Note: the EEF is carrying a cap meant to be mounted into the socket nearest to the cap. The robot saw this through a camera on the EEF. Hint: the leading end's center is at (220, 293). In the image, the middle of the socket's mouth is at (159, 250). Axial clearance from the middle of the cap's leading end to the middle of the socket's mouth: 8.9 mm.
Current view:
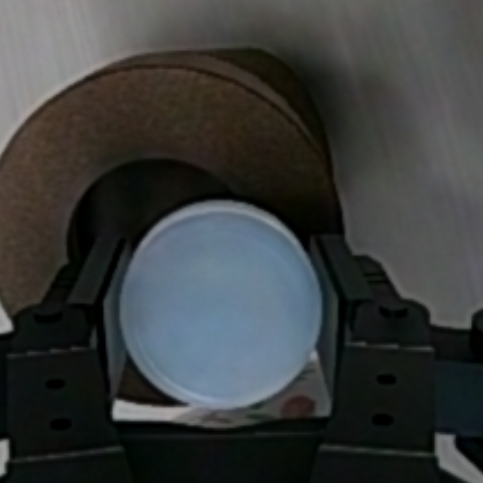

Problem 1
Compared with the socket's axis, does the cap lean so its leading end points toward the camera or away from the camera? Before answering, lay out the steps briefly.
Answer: Leading end at (220, 293)
20 mm back along its center line: (221, 315)
If it were straight, that would be at (219, 335)
The difference has a component of 18.8 px toward the camera
At about 4.66 px/mm, that's 18.8 / 4.66 = 4.0 mm
Its back end leans asin(4.0 / 20) = 12° that way, so its leading end points away from the camera
Answer: Away

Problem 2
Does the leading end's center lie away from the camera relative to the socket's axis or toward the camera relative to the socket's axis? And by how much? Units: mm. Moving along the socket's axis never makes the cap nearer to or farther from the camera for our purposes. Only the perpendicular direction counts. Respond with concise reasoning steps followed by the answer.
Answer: Leading end at (220, 293), socket at (159, 250)
Gap along the axis ≈ 8.9 mm
Pushed straight in, it lands at (220, 278)
Its miss has a component of 18.8 px away from the camera
Scale that way ≈ 4.06 px/mm
Offset = 18.8 / 4.06 = 4.6 mm
Answer: Away, 4.6 mm

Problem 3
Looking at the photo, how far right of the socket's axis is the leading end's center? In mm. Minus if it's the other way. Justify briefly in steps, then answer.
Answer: Leading end at (220, 293), socket at (159, 250)
Gap along the axis ≈ 8.9 mm
Pushed straight in, it lands at (220, 278)
Its miss has a component of 64.2 px right
Scale that way ≈ 4.38 px/mm
Offset = 64.2 / 4.38 = 14.7 mm
Answer: 14.7
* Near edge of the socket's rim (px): (171, 158)
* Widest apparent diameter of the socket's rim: 190 px
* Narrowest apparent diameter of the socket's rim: 176 px
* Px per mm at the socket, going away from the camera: 4.1
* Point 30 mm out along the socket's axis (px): (145, 305)
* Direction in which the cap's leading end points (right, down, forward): [0.00, -0.03, 1.00]
